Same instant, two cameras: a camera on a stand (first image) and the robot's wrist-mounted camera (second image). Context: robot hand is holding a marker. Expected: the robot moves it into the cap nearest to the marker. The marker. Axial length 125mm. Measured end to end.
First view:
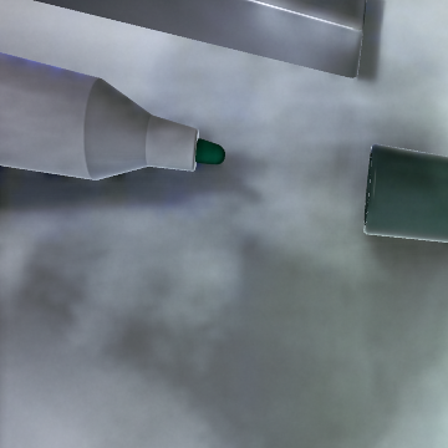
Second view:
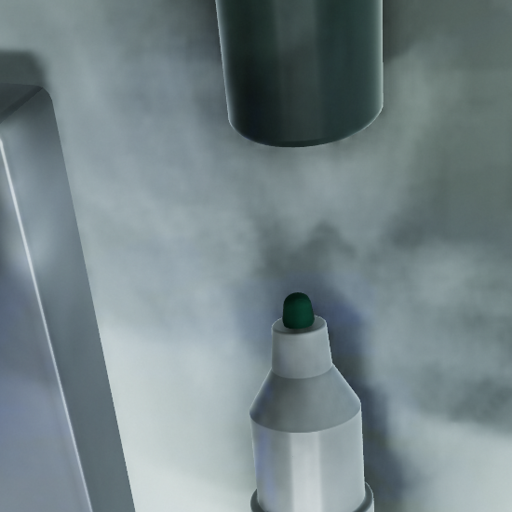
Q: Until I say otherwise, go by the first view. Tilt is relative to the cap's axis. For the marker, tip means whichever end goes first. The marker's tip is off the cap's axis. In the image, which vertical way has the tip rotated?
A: Down

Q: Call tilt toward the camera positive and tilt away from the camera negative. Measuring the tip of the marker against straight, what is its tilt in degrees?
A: -14°

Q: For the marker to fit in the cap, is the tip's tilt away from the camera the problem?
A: Yes

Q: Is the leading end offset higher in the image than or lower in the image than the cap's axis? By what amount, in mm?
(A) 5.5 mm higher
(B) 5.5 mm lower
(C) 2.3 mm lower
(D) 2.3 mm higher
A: D

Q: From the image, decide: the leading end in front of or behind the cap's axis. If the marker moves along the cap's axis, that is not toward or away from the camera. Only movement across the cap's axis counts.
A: Behind

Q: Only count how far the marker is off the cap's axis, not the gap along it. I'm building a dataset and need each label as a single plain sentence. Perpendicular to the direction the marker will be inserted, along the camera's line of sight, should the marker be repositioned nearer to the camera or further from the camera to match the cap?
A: It should be repositioned nearer to the camera.
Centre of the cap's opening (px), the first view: (367, 189)
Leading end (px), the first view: (225, 156)
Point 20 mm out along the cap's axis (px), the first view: (249, 173)
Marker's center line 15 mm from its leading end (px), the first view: (108, 132)
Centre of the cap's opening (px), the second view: (305, 112)
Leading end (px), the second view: (296, 293)
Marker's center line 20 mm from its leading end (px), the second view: (306, 433)
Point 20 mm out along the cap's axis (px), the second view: (313, 266)
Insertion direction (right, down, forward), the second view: [-0.14, -0.73, -0.67]
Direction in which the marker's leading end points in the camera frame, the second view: [-0.12, -0.88, -0.47]
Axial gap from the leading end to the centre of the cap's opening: 24.0 mm
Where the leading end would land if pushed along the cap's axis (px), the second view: (283, 114)
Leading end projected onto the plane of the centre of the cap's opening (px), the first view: (368, 177)
